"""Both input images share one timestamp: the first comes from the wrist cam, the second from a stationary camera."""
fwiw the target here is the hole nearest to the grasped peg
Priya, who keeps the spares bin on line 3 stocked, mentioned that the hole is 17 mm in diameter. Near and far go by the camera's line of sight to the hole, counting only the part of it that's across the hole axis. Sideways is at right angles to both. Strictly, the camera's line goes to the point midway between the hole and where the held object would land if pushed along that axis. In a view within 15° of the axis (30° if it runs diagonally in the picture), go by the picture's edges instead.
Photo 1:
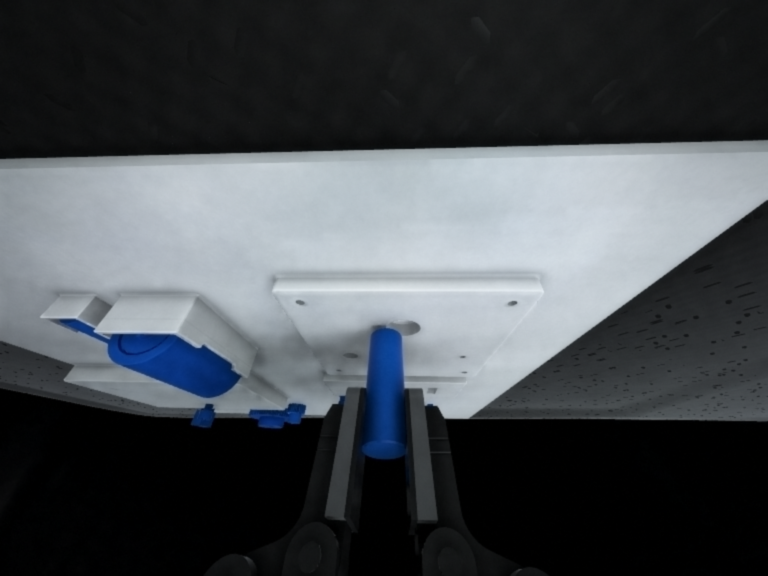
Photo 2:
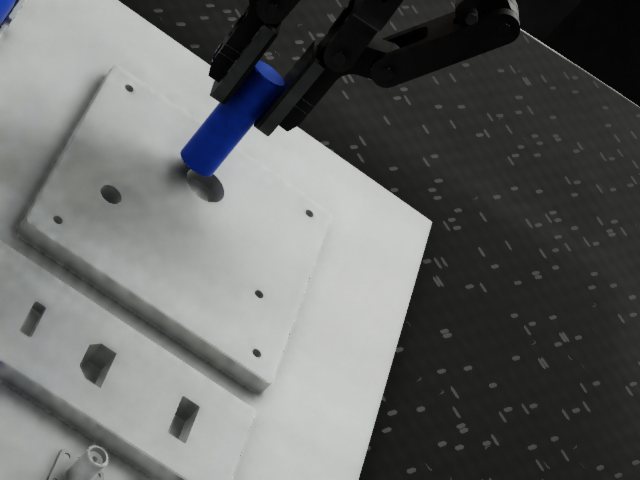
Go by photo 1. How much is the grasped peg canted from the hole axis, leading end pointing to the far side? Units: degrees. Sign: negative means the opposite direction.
+15
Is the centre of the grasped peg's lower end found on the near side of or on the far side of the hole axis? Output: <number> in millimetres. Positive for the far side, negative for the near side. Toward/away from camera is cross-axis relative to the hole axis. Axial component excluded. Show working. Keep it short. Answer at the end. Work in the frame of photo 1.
Photo 1: leading end at (386, 338), hole at (403, 328)
Photo 2: leading end at (195, 163), hole at (205, 184)
Let g be the gap along the axis, d the offset away from photo 1's camera, and s the offset to the right in photo 1
s ≈ -8.5 mm
In photo 1 it looks 4.6 mm out along the axis: 0.89 g + 0.46 d + 0.02 s = 4.6
In photo 2 it looks 3.7 mm out along the axis: 0.79 g - 0.6 d + 0.11 s = 3.7
Solving: g = 5.6 mm, d = -0.4 mm
Answer: -0.4
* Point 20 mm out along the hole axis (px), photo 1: (403, 368)
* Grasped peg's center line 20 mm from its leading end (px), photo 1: (385, 374)
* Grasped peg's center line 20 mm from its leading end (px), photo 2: (225, 127)
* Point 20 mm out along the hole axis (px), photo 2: (231, 154)
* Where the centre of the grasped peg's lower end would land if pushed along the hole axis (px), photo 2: (188, 172)
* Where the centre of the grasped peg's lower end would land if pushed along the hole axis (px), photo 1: (386, 328)
